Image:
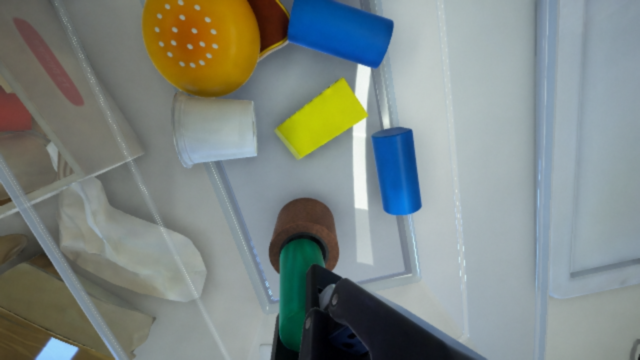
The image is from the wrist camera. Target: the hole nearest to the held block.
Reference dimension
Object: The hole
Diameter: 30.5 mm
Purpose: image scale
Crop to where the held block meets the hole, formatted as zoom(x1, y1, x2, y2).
zoom(230, 230, 350, 350)
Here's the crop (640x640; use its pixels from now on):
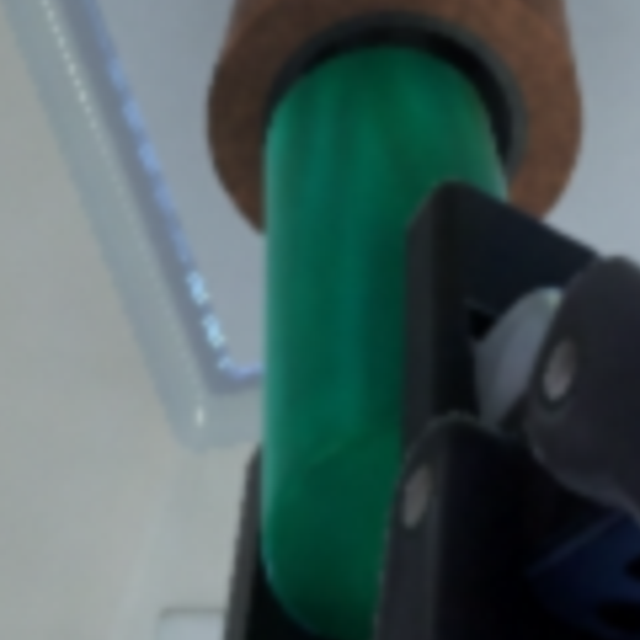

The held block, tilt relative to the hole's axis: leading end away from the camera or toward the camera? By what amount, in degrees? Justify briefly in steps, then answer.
If it were straight, the held block would be seen about 34° from end-on
It's seen about 35° from end-on
Its rear end leans 35 - 34 = 1° away from the camera, so its leading end points toward the camera
So: toward, 1°

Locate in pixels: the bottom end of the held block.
(378, 141)

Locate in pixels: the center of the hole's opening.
(395, 130)

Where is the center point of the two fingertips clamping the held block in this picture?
(423, 350)

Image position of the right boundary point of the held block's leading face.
(490, 140)

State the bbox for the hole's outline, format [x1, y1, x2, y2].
[277, 25, 512, 229]

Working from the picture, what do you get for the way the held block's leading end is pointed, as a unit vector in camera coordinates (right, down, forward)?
[-0.12, -0.33, 0.94]

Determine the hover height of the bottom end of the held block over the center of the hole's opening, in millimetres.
2.9 mm

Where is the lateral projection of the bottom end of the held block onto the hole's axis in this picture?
(394, 143)

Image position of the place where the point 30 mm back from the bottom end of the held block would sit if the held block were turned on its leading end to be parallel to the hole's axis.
(367, 302)

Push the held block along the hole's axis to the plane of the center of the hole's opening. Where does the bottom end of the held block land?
(379, 128)
